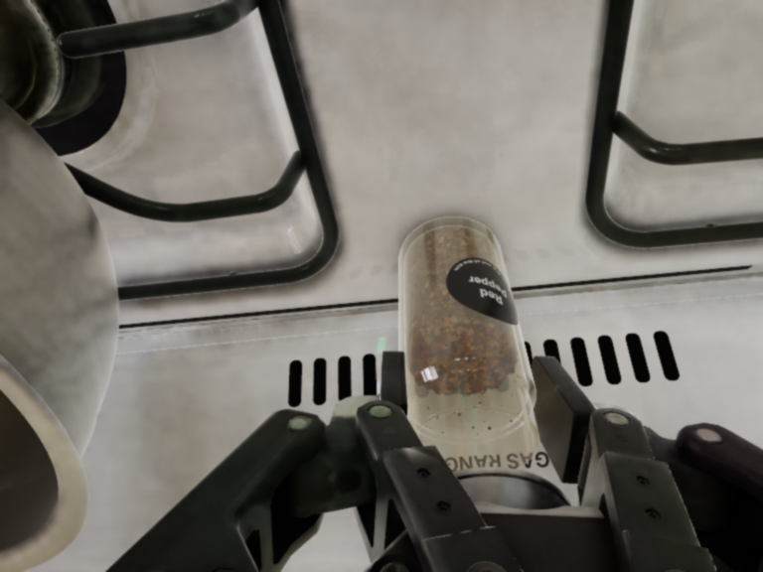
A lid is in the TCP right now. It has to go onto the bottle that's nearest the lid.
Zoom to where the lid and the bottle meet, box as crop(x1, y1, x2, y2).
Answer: crop(400, 302, 670, 572)
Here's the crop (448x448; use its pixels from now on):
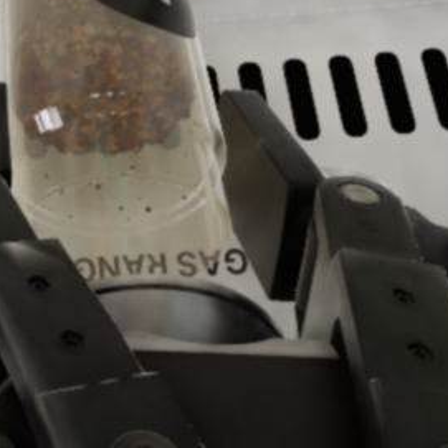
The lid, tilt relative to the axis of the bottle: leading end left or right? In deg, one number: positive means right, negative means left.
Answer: -2
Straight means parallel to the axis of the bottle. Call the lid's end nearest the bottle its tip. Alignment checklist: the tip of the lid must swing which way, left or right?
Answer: right
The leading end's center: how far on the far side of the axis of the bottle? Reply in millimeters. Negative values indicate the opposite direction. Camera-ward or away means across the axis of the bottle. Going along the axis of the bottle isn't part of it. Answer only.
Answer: 0
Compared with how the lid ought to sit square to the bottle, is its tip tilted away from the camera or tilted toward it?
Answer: Away from the camera
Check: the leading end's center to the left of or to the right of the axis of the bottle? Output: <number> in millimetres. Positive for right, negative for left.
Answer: 0
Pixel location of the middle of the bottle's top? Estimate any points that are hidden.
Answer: (119, 240)
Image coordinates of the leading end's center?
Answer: (136, 369)
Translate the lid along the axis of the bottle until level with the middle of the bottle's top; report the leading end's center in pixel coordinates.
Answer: (120, 239)
